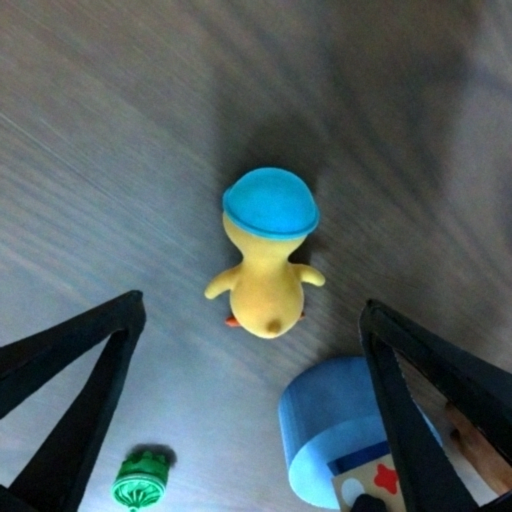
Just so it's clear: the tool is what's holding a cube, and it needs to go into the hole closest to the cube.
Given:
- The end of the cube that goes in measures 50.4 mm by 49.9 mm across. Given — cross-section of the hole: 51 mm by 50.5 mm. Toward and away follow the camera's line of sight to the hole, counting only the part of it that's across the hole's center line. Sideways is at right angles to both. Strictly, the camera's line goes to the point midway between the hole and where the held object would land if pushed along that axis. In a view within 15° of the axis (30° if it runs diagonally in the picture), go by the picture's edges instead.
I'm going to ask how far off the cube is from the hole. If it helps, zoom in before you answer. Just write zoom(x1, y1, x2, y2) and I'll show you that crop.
zoom(300, 372, 440, 512)
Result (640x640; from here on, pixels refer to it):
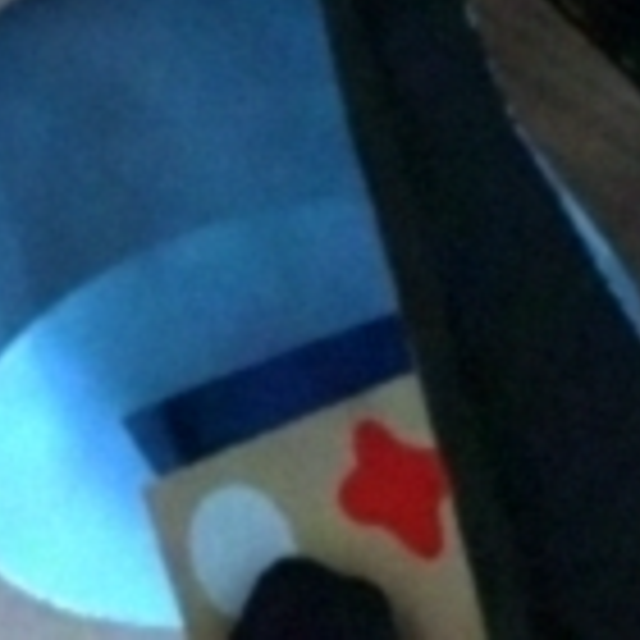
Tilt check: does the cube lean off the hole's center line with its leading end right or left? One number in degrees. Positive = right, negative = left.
-2.6
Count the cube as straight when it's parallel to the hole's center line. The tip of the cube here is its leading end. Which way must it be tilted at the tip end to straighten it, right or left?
right
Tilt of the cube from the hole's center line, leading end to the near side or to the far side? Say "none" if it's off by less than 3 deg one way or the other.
none
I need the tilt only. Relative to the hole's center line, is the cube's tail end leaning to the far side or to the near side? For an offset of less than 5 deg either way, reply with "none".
none
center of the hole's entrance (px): (300, 439)
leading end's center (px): (318, 496)
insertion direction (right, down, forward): [-0.07, -0.37, 0.93]
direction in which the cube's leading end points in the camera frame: [-0.10, -0.34, 0.94]
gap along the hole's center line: 7.7 mm
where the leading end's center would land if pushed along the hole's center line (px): (296, 441)
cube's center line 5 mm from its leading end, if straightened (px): (334, 535)
